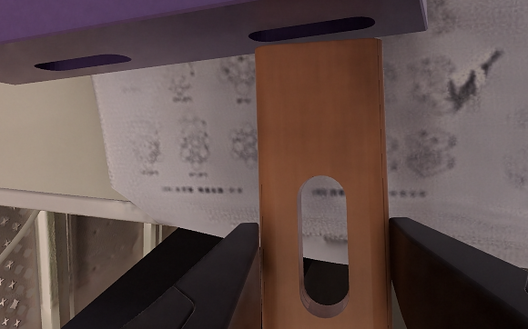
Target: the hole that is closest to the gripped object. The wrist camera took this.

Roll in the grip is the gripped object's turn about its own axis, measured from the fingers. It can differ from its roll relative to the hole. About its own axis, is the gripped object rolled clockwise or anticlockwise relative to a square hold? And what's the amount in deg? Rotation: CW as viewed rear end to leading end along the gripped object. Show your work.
Across its leading end, its midline runs from (255, 50) to (381, 42)
Square in the fingers, that would run from (254, 48) to (380, 45)
So it's rolled about 11° anticlockwise
So: Anticlockwise, 11°

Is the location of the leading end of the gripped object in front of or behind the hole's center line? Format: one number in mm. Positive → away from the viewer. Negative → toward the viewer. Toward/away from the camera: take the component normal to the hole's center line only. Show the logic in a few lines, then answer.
Leading end at (317, 46), hole at (309, 30)
Gap along the axis ≈ 4.0 mm
Pushed straight in, it lands at (316, 29)
Its miss has a component of 0.3 px toward the viewer
Scale that way ≈ 1.23 px/mm
Offset = 0.3 / 1.23 = 0.2 mm
So: -0.2

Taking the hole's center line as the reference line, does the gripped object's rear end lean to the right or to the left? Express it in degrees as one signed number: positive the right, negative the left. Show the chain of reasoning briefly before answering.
Leading end at (317, 46)
50 mm back along its center line: (324, 267)
If it were straight, that would be at (327, 268)
The difference has a component of 3.0 px to the left
At about 4.5 px/mm, that's 3.0 / 4.5 = 0.7 mm
Its rear end leans asin(0.7 / 50) = 1° that way, so its leading end points to the right
So: -1

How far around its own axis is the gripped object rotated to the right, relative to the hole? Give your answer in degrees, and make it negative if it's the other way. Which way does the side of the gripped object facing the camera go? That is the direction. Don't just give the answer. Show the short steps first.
Across its leading end, its midline runs from (255, 50) to (381, 42)
Matched to the hole, that would run from (259, 53) to (381, 39)
So it's rolled about 11° to the right
So: 11
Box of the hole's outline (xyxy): [248, 16, 374, 41]
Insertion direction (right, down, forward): [-0.04, -1.00, 0.05]
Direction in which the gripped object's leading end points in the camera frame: [-0.03, -1.00, 0.04]
